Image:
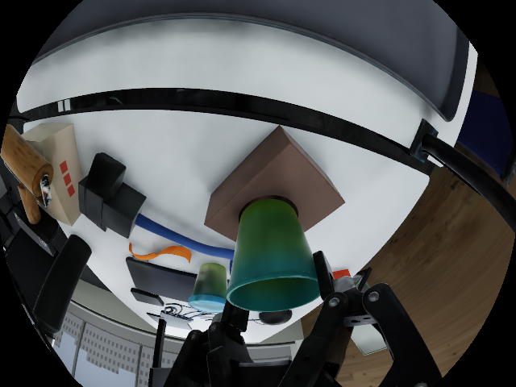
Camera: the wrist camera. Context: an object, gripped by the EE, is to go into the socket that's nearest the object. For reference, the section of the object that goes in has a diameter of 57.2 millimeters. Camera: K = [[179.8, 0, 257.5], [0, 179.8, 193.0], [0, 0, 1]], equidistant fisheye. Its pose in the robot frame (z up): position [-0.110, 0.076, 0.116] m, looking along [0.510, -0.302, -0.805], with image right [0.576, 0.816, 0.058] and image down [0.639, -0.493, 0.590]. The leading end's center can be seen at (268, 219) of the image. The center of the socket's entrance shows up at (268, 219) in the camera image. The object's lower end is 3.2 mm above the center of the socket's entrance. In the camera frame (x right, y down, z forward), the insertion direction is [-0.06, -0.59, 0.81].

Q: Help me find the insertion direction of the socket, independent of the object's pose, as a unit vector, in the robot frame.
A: [0.00, 0.00, -1.00]
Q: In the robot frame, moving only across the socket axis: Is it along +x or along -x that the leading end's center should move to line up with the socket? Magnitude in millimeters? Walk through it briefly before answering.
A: Move right ≈ 0.4 mm, along [0.45, 0.89, 0.00]
Move farther from the camera ≈ 2.8 mm, along [0.89, -0.45, 0.00]
x: 0.4 × 0.45 + 2.8 × 0.89 = 2.7 mm
Answer: 2.7 mm +x
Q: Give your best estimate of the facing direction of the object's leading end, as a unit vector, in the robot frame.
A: [0.02, 0.01, -1.00]
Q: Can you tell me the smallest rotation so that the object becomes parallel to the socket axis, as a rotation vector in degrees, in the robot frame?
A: [-1, 1, 0]
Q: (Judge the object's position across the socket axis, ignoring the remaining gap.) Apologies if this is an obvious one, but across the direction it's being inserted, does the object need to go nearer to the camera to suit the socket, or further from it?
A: further
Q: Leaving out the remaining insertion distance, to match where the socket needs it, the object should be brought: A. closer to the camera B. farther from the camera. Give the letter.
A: B
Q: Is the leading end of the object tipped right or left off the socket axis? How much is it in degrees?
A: 1° right
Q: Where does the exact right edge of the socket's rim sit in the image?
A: (298, 214)
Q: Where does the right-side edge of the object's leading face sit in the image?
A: (295, 215)
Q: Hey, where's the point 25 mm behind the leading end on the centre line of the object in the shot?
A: (270, 240)
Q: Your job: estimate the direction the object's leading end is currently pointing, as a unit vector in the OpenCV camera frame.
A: [-0.04, -0.58, 0.81]
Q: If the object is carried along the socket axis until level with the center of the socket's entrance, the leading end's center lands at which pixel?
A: (268, 217)
